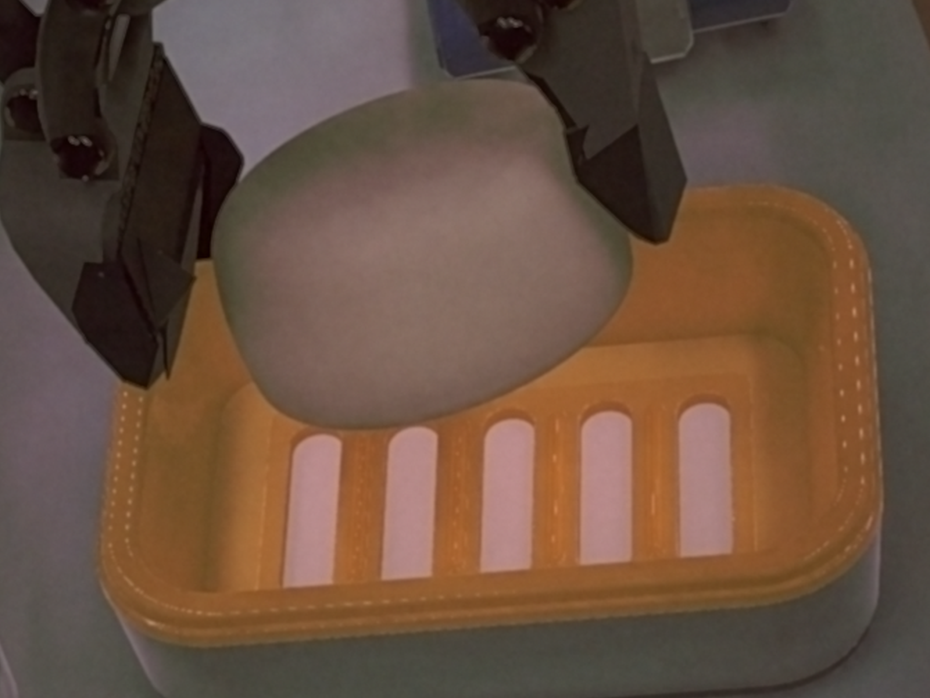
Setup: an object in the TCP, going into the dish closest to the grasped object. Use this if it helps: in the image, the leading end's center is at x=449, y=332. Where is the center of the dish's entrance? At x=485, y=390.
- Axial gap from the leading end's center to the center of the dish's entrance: 18 mm
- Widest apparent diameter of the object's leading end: 384 px
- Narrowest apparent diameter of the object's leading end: 162 px

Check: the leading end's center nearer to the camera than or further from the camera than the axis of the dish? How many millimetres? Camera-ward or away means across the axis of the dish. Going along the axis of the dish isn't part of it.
Nearer, 3 mm

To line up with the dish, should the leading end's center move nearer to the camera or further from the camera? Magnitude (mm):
Further, 3 mm
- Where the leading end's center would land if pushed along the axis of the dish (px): x=465, y=405
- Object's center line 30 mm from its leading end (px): x=391, y=176

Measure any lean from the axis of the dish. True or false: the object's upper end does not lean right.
true

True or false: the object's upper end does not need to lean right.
false
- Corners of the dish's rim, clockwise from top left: x=159, y=251, x=827, y=192, x=845, y=543, x=121, y=599

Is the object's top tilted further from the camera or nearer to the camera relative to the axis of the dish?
Further

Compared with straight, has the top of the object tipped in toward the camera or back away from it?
It has tipped 19 degrees back away from the camera.
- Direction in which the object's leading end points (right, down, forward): [0.31, 0.85, 0.43]
